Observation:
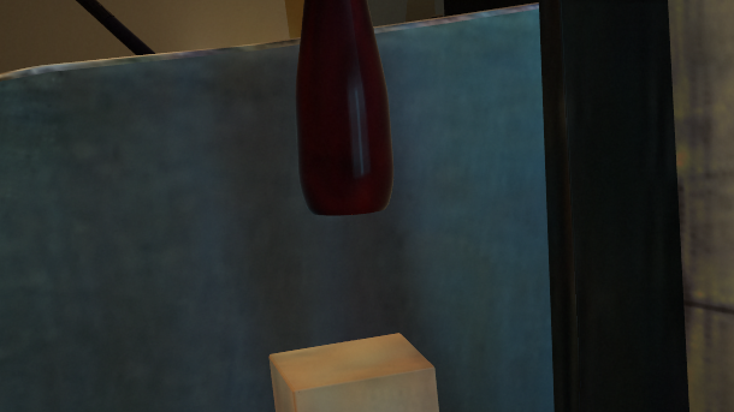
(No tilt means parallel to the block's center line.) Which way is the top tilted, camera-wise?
Away from the camera.
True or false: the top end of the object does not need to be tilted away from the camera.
True
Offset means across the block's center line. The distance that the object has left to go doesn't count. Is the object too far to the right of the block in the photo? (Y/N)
Y
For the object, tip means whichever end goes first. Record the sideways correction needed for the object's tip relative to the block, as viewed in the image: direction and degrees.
Right, 2.5°
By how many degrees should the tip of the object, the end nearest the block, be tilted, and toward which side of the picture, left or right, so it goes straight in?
2.5° to the right
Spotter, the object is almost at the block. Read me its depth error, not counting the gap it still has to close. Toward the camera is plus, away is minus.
+1.4 mm
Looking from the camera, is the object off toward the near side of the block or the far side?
Near side
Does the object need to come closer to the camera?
No.
